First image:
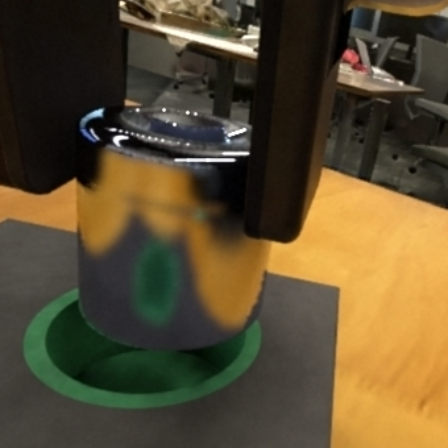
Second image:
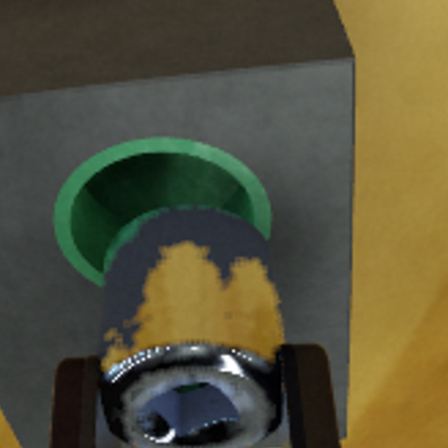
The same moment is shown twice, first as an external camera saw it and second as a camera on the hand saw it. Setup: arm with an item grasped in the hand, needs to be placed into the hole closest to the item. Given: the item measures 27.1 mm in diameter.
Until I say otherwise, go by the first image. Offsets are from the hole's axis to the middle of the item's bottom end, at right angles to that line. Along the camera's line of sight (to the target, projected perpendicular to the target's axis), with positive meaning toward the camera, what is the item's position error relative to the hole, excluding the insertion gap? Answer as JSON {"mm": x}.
{"mm": 3}
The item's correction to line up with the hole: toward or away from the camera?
Away
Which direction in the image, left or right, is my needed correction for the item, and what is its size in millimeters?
Left, 3 mm
